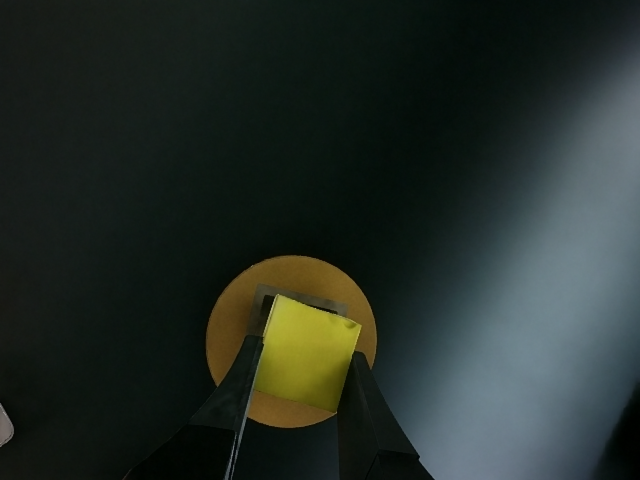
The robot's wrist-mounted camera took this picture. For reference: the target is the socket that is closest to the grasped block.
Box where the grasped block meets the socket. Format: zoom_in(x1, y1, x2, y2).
zoom_in(200, 250, 390, 440)
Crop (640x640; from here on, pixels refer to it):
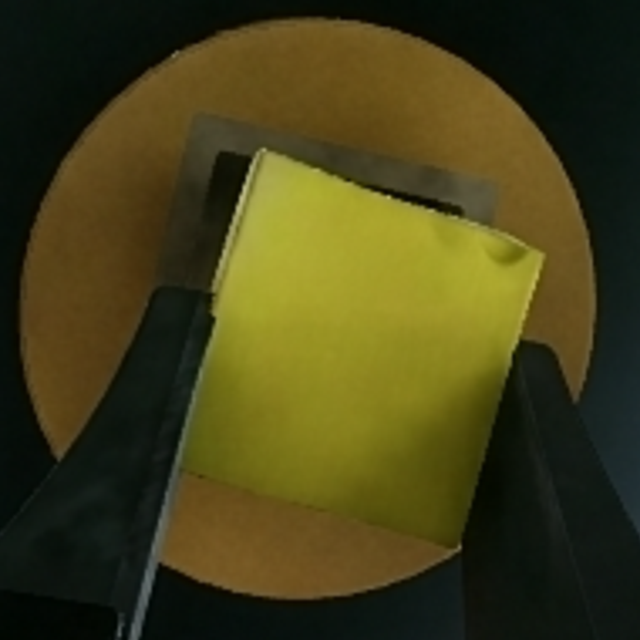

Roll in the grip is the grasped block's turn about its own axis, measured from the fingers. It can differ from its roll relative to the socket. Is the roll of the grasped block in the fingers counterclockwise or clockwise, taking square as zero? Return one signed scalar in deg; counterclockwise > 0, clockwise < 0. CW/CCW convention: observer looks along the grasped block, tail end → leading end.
-6.4

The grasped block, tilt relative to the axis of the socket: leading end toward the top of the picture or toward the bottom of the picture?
down

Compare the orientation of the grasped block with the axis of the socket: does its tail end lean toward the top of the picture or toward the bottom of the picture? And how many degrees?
up, 6.5°

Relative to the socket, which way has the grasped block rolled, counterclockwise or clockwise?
clockwise

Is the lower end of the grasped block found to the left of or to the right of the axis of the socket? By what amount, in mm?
right, 2.1 mm

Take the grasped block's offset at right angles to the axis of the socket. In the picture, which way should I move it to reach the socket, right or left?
left

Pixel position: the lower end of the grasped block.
(335, 319)

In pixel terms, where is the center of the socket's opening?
(314, 307)

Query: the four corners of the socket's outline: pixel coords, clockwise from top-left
(215, 149), (468, 202), (412, 463), (155, 416)

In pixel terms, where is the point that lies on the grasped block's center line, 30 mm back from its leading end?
(354, 349)

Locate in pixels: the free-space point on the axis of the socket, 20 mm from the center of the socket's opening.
(323, 341)

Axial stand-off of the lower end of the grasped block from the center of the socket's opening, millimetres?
Hard to tell from nearly end-on: about 2 to 23 mm. A side view would help.

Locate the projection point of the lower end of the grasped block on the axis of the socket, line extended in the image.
(319, 324)

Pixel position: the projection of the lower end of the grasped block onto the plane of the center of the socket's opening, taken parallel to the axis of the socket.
(330, 302)

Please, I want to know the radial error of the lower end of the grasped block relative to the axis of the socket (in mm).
2.2 mm

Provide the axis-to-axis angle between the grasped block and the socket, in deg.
6.5°
